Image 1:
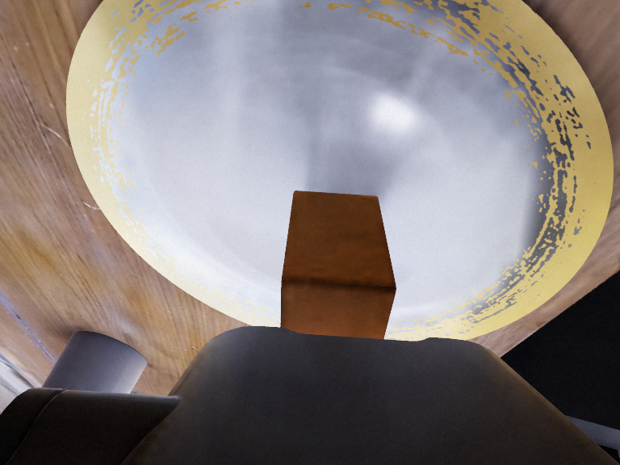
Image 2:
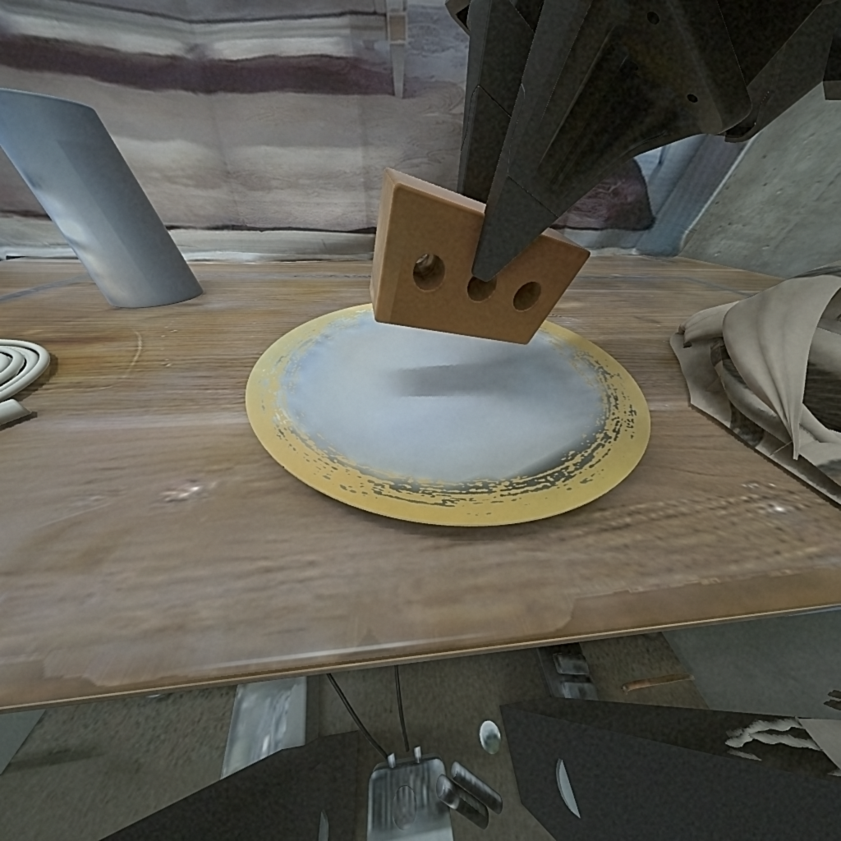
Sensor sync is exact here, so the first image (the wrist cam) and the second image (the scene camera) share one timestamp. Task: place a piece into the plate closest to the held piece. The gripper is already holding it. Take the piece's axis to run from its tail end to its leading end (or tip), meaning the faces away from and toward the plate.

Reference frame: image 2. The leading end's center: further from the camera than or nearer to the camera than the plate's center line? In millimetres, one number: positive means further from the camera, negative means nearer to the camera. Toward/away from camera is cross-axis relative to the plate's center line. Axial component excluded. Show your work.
Image 2: leading end at x=451, y=319, plate at x=442, y=353
Image 1: leading end at x=326, y=282, plate at x=311, y=230
Let g be the gap along the axis, d the offset away from image 2's camera, and s the offset to the right in image 2
s ≈ 3.8 mm
In image 2 it looks 20.7 mm out along the axis: 0.89 g + 0.45 d - 0.01 s = 20.7
In image 1 it looks 13.6 mm across the axis (right is positive): -0.98 d + 0.19 s = 13.6
Solving: g = 29.9 mm, d = -13.1 mm
=> -13.1
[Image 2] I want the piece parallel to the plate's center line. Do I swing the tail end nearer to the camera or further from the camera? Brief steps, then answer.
Leading end at x=451, y=319
20 mm back along its center line: x=465, y=286
If it were straight, that would be at x=456, y=284
The difference has a component of 0.8 px nearer to the camera
At about 0.47 px/mm, that's 0.8 / 0.47 = 1.7 mm
Its tail end leans asin(1.7 / 20) = 5° that way, so its leading end points further from the camera
=> further
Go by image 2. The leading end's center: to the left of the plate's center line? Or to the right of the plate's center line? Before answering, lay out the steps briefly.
Leading end at x=451, y=319, plate at x=442, y=353
Gap along the axis ≈ 29.9 mm
Pushed straight in, it lands at x=447, y=362
Its miss has a component of 5.2 px to the right
Scale that way ≈ 1.38 px/mm
Offset = 5.2 / 1.38 = 3.8 mm
=> right
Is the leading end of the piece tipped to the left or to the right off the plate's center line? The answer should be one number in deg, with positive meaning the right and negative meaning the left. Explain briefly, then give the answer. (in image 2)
Leading end at x=451, y=319
20 mm back along its center line: x=465, y=286
If it were straight, that would be at x=456, y=284
The difference has a component of 9.3 px to the right
At about 1.78 px/mm, that's 9.3 / 1.78 = 5.2 mm
Its tail end leans asin(5.2 / 20) = 15° that way, so its leading end points to the left
=> -15
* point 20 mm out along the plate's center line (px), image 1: x=302, y=259
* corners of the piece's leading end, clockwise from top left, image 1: x=293, y=188, x=378, y=194, x=349, y=350, x=288, y=346
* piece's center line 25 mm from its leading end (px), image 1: x=325, y=323
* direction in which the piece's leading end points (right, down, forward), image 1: [0.04, -0.59, 0.81]
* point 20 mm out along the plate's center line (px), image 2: x=445, y=327
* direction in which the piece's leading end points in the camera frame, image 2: [-0.28, 0.62, 0.73]
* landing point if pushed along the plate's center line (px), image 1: x=336, y=236
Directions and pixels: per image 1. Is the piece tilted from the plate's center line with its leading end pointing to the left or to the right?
left
